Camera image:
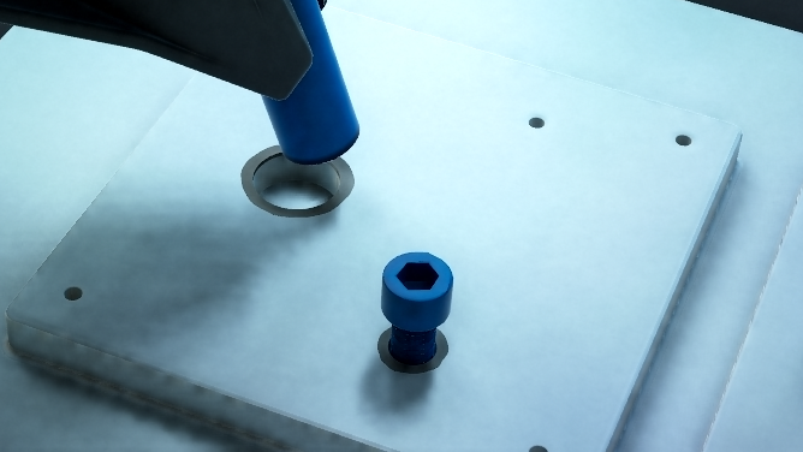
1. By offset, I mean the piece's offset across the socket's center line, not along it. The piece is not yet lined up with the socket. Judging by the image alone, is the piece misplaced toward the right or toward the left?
Toward the right

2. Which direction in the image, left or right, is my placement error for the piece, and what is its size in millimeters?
Right, 4.6 mm

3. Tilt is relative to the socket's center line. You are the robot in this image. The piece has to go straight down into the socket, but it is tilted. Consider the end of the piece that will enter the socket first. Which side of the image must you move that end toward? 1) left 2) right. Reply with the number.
1

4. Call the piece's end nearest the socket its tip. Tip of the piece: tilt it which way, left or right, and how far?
17° to the left

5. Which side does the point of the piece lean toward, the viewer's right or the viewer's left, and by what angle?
The viewer's right, 17°
